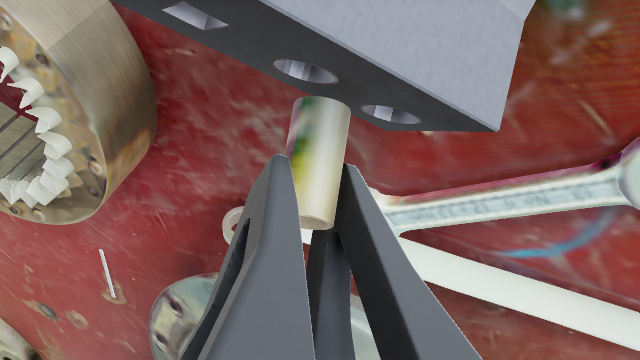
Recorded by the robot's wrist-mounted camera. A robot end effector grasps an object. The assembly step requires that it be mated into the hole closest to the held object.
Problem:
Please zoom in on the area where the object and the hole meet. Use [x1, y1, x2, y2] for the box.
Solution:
[220, 20, 470, 270]
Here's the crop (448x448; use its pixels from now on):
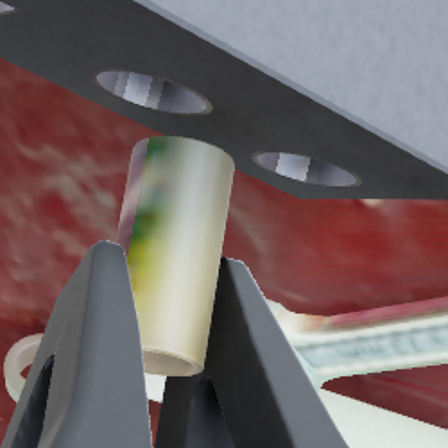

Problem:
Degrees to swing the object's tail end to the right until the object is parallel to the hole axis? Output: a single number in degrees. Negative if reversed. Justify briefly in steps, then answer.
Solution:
Leading end at [183, 157]
20 mm back along its center line: [158, 306]
If it were straight, that would be at [143, 308]
The difference has a component of 13.5 px to the right
At about 8.06 px/mm, that's 13.5 / 8.06 = 1.7 mm
Its tail end leans asin(1.7 / 20) = 5° that way, so its leading end points to the left
So: -5

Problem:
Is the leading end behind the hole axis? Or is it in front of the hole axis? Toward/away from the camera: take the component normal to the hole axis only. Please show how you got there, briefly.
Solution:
Leading end at [183, 157], hole at [151, 93]
Gap along the axis ≈ 5.8 mm
Pushed straight in, it lands at [195, 115]
Its miss has a component of 9.7 px away from the viewer
Scale that way ≈ 2.12 px/mm
Offset = 9.7 / 2.12 = 4.6 mm
So: Behind

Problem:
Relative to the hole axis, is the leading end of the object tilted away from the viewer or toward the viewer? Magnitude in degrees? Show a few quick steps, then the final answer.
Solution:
If it were straight, the object would be seen about 77° from end-on
It's seen about 67° from end-on
Its tail end leans 77 - 67 = 10° toward the viewer, so its leading end points away from the viewer
So: 10° away
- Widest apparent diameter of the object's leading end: 103 px
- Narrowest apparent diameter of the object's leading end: 41 px
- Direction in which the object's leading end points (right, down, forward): [0.15, -0.94, 0.29]
